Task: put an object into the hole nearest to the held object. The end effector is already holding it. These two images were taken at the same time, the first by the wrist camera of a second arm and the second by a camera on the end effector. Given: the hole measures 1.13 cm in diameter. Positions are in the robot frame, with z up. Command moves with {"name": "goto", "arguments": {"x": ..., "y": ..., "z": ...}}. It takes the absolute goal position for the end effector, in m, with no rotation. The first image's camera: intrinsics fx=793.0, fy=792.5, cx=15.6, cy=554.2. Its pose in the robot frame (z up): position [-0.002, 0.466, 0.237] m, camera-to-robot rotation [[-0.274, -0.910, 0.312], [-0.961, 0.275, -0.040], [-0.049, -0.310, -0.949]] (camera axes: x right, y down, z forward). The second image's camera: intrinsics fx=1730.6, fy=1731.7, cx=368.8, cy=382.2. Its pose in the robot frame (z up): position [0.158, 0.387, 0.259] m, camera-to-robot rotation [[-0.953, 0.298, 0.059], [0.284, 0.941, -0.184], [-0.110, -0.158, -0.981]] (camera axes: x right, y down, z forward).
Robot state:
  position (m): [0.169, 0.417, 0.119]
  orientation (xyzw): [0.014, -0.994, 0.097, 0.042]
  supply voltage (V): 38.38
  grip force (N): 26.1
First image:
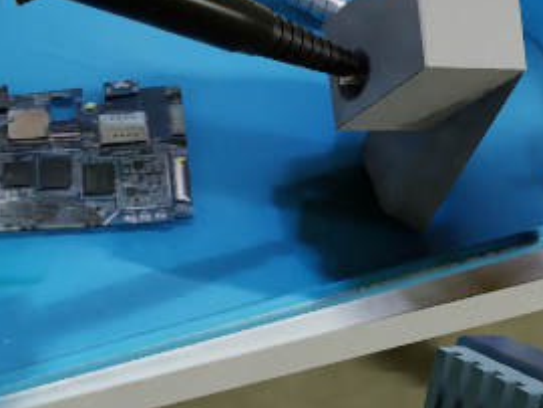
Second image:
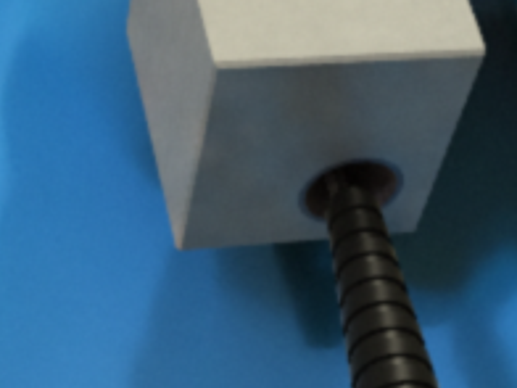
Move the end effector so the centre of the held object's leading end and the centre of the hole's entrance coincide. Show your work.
Now at [0.169, 0.417, 0.119]
Move by [0.000, -0.002, -0.003]
x: 0.169 + 0.000 = 0.169
y: 0.417 - 0.002 = 0.415
z: 0.119 - 0.003 = 0.116
Answer: {"name": "goto", "arguments": {"x": 0.169, "y": 0.415, "z": 0.116}}
